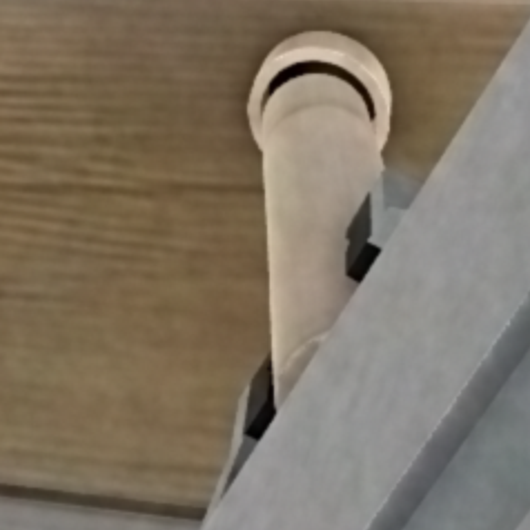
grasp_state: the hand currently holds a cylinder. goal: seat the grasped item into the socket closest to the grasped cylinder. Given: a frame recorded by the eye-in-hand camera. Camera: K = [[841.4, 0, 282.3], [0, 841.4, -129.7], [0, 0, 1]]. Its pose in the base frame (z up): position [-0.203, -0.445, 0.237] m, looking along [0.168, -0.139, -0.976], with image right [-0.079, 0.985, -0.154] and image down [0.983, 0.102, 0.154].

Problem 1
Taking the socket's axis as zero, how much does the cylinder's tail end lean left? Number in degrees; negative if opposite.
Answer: -12.2
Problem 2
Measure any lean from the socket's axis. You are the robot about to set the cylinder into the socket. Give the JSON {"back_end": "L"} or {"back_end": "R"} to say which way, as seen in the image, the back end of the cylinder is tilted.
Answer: {"back_end": "R"}
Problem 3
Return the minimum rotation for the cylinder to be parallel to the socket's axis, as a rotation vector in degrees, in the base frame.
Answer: [12, -4, 0]
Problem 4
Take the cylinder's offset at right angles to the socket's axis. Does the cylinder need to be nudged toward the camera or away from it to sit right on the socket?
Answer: Away from it
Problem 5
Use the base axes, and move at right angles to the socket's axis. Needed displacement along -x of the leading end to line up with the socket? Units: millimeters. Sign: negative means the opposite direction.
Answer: -1.9
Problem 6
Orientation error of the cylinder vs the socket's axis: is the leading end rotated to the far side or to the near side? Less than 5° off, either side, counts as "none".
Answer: none
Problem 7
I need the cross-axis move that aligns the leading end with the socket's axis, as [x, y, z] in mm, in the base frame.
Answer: [1.9, 0.0, 0.0]
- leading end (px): [315, 121]
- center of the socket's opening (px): [317, 116]
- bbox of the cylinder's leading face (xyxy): [262, 72, 368, 169]
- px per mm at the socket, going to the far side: 3.3
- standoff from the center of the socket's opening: 7.5 mm
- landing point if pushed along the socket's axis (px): [318, 109]
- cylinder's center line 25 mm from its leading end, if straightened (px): [303, 167]
